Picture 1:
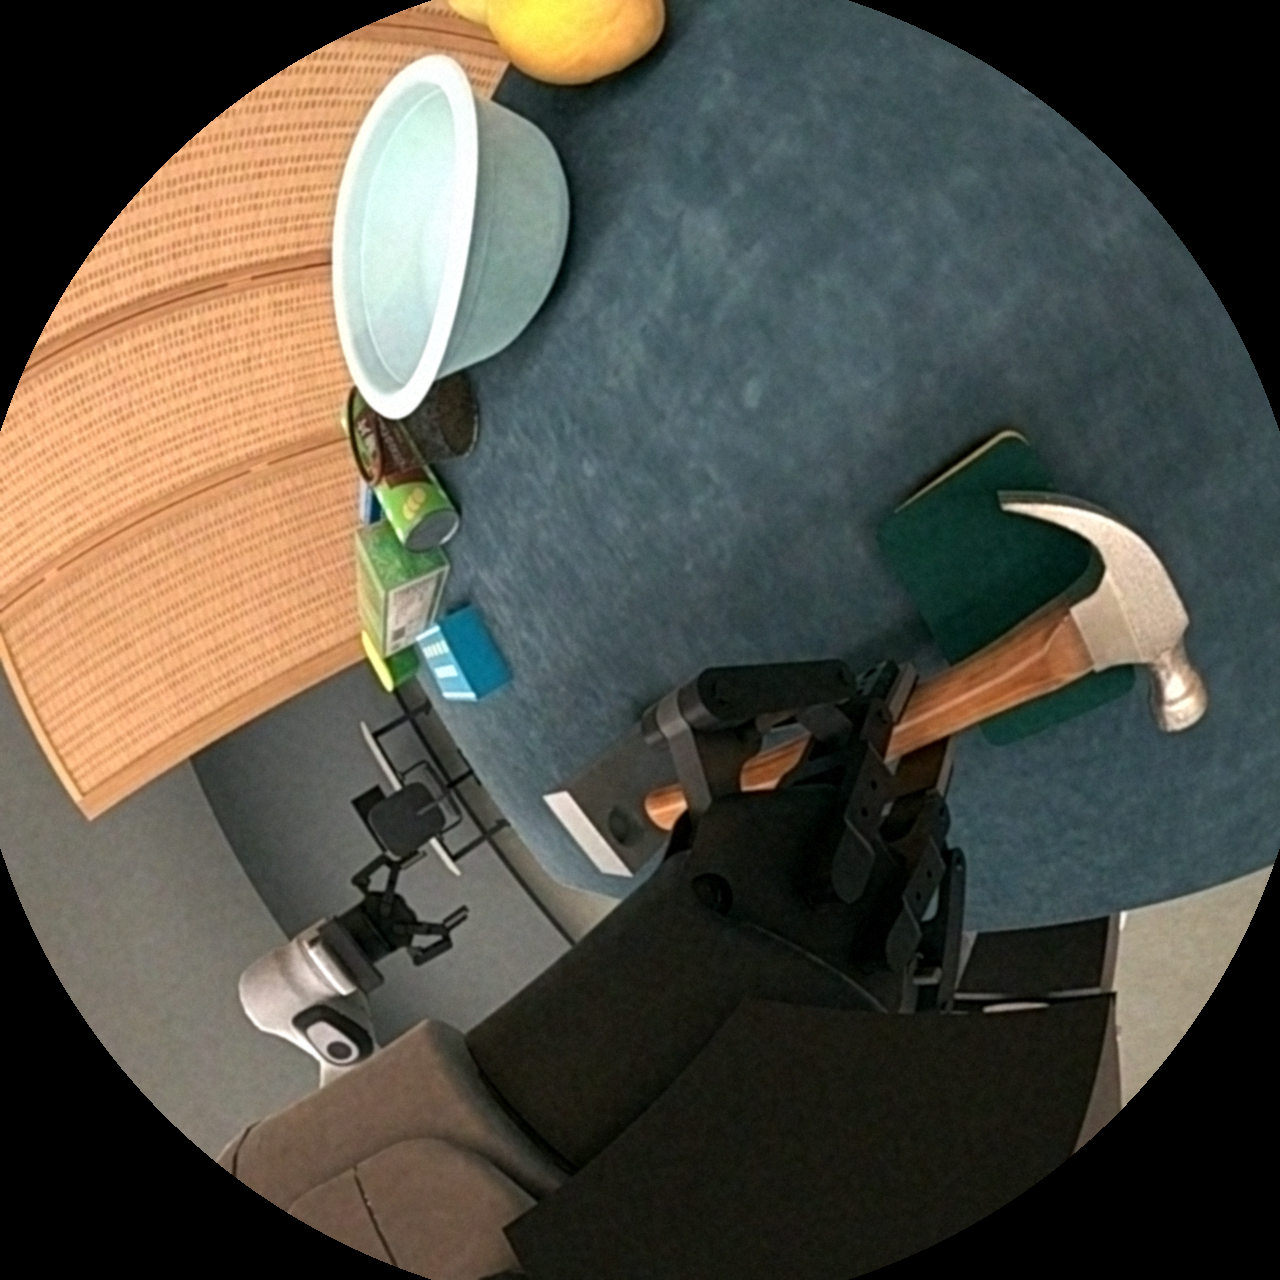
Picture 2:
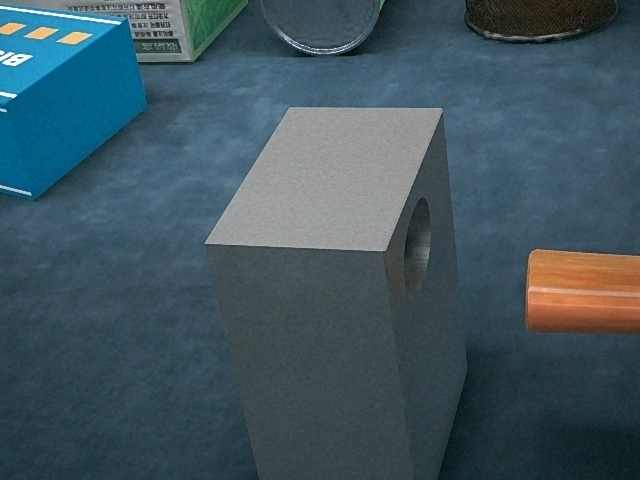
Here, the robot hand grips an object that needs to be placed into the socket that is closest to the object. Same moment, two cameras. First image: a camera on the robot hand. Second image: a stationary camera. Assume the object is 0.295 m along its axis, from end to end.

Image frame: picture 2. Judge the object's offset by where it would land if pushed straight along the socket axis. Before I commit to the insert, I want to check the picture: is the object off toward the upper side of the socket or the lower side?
It's off toward the lower side in the picture.
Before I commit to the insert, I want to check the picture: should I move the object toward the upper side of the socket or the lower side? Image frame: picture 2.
Move it toward the upper side in the picture.
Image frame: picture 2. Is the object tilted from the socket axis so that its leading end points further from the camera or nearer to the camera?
nearer
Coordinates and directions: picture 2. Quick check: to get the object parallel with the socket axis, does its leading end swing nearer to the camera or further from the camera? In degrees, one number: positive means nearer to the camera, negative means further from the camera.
-5
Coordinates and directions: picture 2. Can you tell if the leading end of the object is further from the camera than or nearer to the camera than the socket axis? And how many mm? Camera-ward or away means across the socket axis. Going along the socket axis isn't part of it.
further, 8.7 mm
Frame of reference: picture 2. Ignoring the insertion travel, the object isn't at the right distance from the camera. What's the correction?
Bring it closer to the camera.
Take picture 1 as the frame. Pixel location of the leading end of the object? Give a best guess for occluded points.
(660, 810)
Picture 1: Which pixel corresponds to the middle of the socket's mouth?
(625, 825)
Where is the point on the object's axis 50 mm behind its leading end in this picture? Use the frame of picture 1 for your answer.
(704, 796)
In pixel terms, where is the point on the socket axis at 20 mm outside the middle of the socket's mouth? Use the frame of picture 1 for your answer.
(639, 825)
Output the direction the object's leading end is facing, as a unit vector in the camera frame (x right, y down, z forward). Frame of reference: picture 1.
[-0.47, 0.45, 0.76]
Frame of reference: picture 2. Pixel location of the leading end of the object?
(527, 290)
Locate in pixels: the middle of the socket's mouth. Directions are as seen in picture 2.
(417, 247)
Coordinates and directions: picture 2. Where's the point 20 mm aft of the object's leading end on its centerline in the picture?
(599, 293)
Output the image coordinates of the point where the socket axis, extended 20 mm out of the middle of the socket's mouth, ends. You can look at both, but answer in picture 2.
(487, 250)
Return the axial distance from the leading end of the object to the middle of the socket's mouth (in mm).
30.4 mm
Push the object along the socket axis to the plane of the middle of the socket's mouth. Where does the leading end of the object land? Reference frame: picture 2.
(423, 285)
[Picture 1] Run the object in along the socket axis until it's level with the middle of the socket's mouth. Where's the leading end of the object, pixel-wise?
(638, 812)
